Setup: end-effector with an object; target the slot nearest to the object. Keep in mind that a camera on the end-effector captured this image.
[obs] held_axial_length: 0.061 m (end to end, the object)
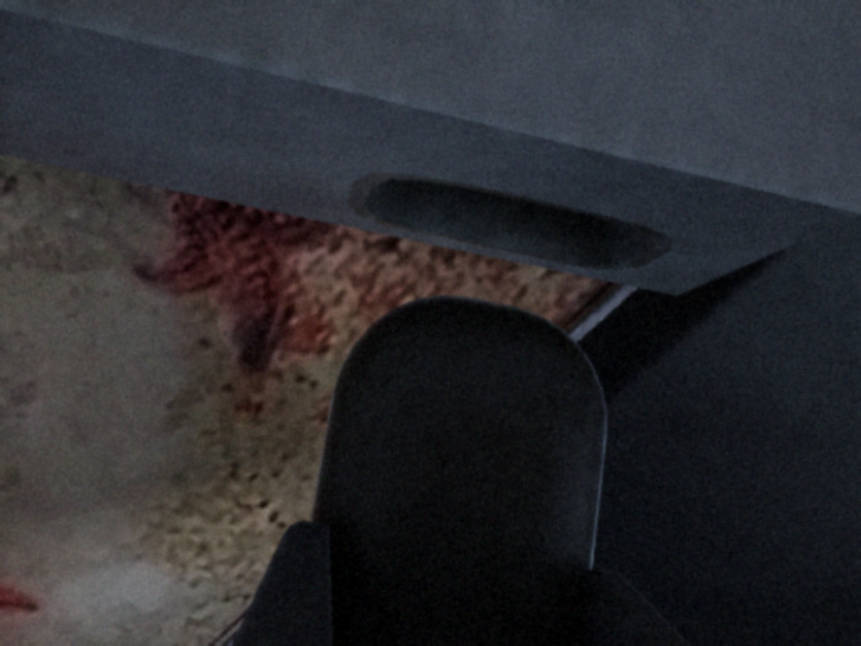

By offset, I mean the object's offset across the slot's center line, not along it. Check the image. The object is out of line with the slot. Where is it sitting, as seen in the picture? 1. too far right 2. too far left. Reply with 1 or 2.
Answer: 2

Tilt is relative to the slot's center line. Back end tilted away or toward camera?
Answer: away

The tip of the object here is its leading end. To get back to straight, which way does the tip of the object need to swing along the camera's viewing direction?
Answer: Away from the camera

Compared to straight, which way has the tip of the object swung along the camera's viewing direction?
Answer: Toward the camera

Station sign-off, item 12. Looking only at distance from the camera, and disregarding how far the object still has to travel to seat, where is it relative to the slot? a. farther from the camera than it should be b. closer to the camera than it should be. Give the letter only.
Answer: a
